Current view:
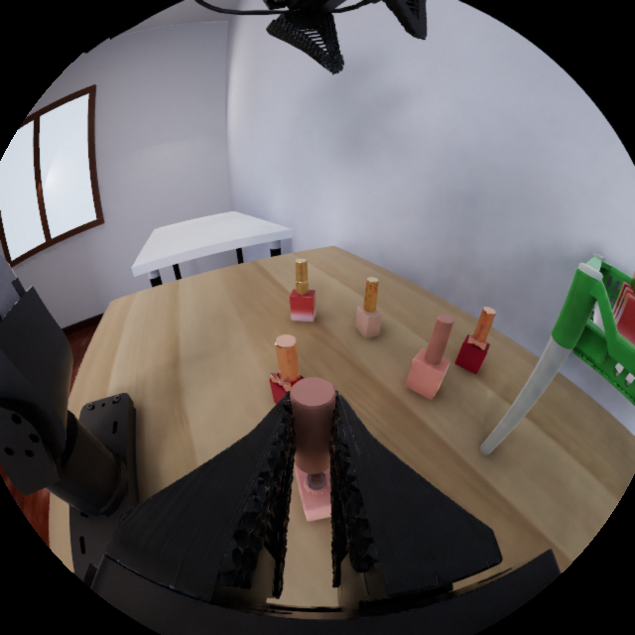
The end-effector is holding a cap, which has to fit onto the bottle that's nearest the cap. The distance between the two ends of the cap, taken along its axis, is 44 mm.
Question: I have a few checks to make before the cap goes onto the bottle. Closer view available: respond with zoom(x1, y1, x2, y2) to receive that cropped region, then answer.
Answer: zoom(260, 410, 370, 520)
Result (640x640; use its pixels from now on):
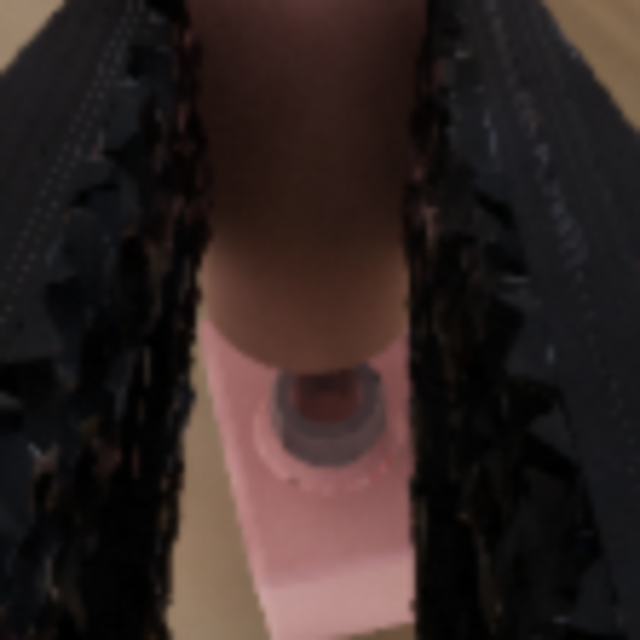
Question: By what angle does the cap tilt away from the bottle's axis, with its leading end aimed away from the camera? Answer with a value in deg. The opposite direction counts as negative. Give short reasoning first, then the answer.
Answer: If it were straight, the cap would be seen about 25° from end-on
It's seen about 31° from end-on
Its upper end leans 31 - 25 = 6° away from the camera, so its leading end points toward the camera
Answer: -6
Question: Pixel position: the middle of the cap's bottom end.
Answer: [310, 280]
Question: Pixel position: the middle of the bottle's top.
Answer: [326, 392]
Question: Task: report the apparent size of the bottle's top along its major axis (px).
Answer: 109 px
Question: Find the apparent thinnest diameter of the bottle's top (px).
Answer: 94 px
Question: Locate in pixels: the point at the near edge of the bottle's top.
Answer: [330, 440]
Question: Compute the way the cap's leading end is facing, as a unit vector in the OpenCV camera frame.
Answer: [-0.01, 0.90, 0.44]
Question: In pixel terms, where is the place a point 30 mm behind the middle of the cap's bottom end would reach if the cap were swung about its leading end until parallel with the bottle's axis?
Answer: [297, 83]
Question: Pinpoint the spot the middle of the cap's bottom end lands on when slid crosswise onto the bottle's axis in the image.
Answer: [320, 276]
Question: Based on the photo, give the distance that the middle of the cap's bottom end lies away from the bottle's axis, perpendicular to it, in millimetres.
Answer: 0.8 mm
